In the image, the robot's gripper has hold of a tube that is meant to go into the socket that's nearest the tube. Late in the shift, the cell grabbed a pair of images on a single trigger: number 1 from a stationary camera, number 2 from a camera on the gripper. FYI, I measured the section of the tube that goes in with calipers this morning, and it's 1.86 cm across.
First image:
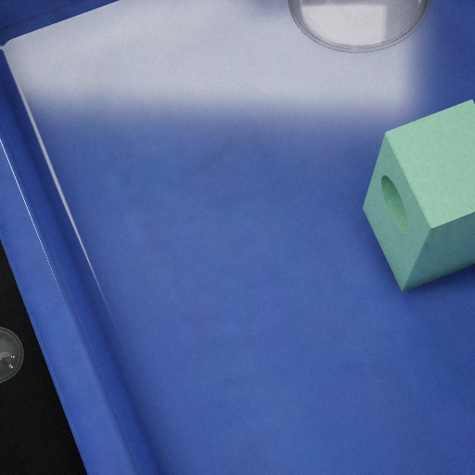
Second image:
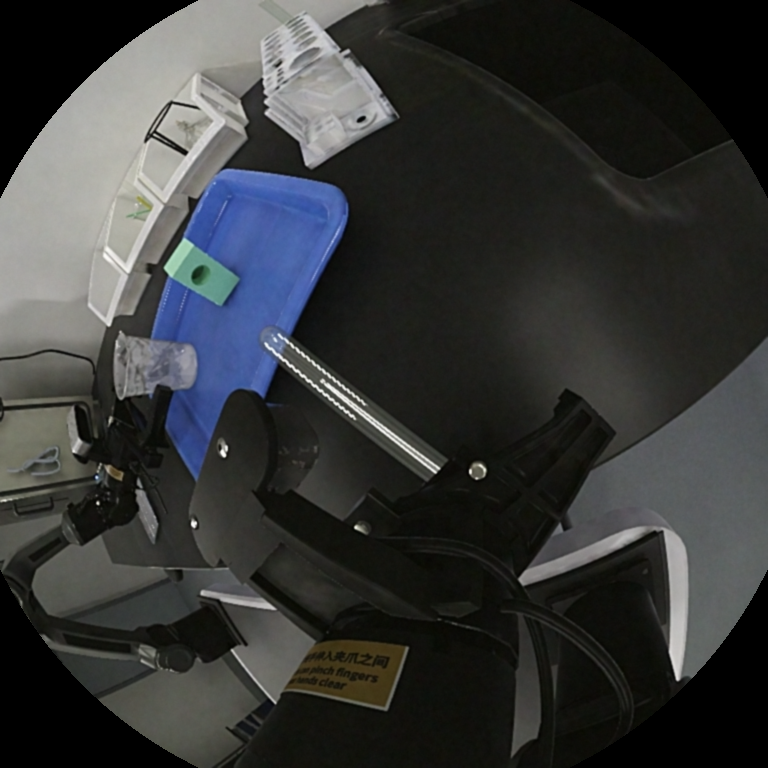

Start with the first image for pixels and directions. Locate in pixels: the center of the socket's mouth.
[394, 204]
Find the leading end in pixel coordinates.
[19, 343]
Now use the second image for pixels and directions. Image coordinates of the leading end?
[263, 331]
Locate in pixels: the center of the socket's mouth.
[200, 275]
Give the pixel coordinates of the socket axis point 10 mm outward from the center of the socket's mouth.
[204, 278]
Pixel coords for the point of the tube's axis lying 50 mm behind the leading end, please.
[318, 377]
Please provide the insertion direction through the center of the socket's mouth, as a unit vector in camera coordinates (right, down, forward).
[-0.76, -0.56, 0.34]
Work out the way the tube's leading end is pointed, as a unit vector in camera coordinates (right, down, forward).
[-0.79, -0.61, 0.06]
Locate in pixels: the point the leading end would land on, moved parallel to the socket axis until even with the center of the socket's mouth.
[193, 268]
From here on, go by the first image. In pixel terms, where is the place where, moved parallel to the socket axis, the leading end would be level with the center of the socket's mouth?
[401, 196]
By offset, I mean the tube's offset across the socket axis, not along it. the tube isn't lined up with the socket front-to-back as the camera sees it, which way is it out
forward, toward the camera
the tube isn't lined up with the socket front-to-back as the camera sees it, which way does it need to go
back, away from the camera
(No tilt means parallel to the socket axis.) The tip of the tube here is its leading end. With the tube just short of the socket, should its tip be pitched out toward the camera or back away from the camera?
Back away from the camera
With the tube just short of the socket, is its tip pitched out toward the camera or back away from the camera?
Out toward the camera
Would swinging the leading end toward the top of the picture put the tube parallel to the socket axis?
no
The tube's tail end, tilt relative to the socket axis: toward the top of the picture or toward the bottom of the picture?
down
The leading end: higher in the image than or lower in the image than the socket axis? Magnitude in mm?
higher, 1.9 mm
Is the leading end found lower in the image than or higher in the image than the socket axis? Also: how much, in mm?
higher, 1.9 mm
